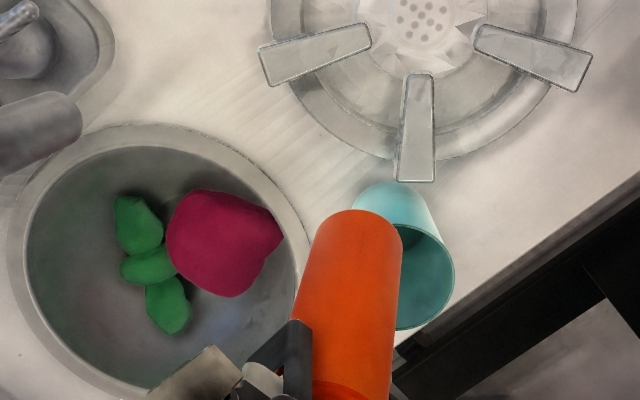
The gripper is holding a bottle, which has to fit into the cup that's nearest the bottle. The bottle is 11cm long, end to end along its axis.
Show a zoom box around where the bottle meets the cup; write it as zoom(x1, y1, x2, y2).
zoom(180, 40, 540, 400)
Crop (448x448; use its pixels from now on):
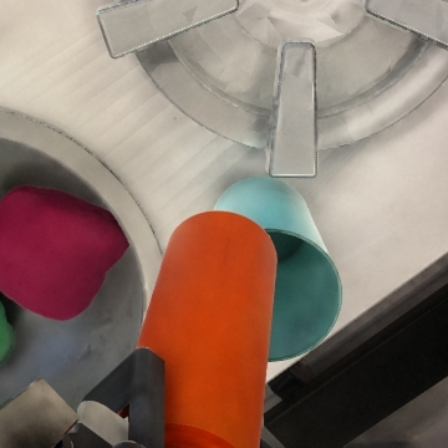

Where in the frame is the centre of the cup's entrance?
(267, 297)

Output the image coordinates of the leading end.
(222, 254)

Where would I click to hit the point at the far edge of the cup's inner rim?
(270, 359)

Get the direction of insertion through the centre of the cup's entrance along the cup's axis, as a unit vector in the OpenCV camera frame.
[0.07, -0.33, 0.94]

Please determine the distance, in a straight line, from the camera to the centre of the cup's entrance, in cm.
25.3 cm

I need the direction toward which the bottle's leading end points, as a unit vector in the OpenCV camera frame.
[0.17, -0.54, 0.83]

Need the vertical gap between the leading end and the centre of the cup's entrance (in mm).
6 mm

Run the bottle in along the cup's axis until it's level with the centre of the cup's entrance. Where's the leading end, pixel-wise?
(222, 246)

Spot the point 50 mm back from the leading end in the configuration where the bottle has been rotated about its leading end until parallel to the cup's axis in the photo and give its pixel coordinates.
(220, 335)

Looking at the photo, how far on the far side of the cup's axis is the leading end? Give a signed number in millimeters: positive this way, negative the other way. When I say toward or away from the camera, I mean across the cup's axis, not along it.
-18

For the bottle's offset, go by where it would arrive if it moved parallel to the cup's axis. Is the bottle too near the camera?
Yes

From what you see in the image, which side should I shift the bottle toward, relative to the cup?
The right

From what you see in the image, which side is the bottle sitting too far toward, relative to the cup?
The left

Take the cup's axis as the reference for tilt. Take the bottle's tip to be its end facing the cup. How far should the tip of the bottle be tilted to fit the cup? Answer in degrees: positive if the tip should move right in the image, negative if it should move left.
-7.0°

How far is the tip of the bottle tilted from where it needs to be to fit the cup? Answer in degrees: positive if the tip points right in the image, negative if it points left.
+7.0°

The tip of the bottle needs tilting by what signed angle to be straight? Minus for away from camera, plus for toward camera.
-13.2°
